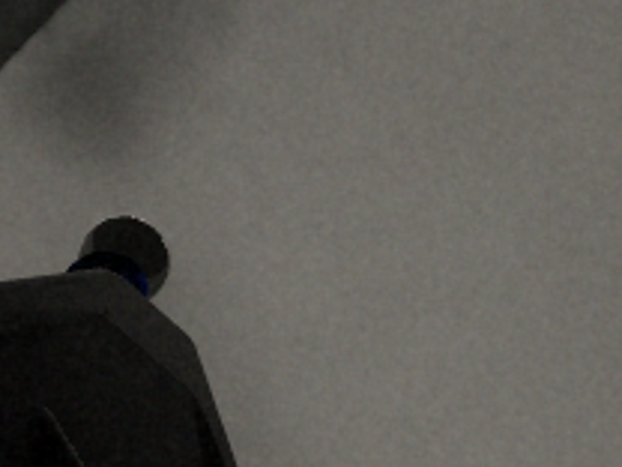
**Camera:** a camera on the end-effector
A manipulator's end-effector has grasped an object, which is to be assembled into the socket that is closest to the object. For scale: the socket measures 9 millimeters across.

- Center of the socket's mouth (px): (123, 261)
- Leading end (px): (105, 287)
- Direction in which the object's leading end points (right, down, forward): [0.06, -0.36, 0.93]

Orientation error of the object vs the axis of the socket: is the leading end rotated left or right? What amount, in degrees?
Can't tell exactly from this view: somewhere between 6 degrees left and 39 degrees right. A closer look or another angle would help.

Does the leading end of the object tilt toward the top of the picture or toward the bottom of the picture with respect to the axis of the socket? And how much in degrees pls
Hard to tell from this view: somewhere between 26 degrees up and 19 degrees down. I'd look again from closer, or from another side.
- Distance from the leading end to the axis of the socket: 0.4 mm
